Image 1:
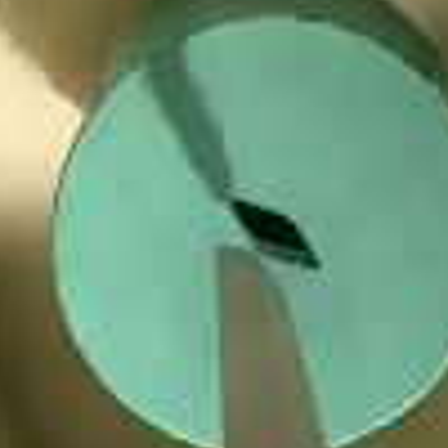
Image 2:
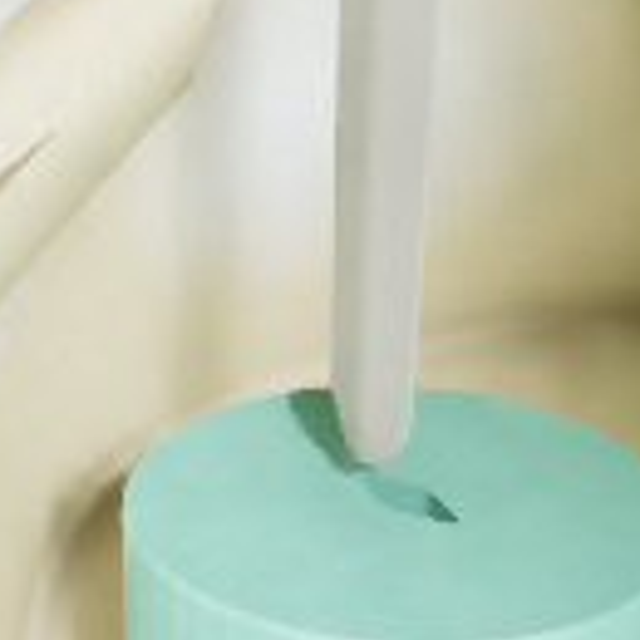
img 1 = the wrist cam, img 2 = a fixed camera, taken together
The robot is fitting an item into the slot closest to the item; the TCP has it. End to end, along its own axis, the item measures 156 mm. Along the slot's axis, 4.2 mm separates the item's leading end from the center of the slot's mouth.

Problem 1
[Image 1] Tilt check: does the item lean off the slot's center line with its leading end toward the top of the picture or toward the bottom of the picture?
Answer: up
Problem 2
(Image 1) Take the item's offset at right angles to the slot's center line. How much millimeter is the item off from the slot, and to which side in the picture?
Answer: 2.9 mm to the left
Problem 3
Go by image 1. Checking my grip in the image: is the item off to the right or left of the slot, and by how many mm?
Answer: Left, 2.9 mm
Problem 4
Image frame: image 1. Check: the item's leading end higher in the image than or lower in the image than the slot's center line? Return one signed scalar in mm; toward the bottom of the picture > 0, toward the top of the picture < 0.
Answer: +2.0
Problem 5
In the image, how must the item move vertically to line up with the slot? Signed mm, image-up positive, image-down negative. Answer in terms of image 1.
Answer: +2.0 mm
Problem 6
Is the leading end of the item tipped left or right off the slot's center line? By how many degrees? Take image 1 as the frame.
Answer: 1° right
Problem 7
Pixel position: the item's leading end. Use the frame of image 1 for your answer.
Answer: (248, 259)
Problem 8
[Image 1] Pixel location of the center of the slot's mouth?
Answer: (275, 235)
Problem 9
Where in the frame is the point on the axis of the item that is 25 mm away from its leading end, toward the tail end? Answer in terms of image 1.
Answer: (256, 326)
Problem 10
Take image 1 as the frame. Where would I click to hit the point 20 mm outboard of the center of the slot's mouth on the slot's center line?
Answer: (286, 254)
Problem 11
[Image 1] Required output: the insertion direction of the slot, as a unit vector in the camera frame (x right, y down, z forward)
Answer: [-0.14, 0.02, 0.99]
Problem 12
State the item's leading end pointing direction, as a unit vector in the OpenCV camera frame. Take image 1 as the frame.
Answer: [-0.13, -0.13, 0.98]
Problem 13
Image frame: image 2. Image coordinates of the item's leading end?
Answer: (368, 458)
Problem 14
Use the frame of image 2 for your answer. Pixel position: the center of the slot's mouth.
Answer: (405, 497)
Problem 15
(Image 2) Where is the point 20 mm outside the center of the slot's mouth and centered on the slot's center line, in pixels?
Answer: (421, 263)
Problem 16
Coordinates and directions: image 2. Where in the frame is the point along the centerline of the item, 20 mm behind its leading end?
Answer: (373, 230)
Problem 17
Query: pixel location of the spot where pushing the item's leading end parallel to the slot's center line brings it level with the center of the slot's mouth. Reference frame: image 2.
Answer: (366, 504)
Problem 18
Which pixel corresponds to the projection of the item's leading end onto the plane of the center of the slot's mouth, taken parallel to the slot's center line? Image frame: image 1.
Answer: (246, 255)
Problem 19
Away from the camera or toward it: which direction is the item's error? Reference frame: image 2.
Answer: Toward the camera.
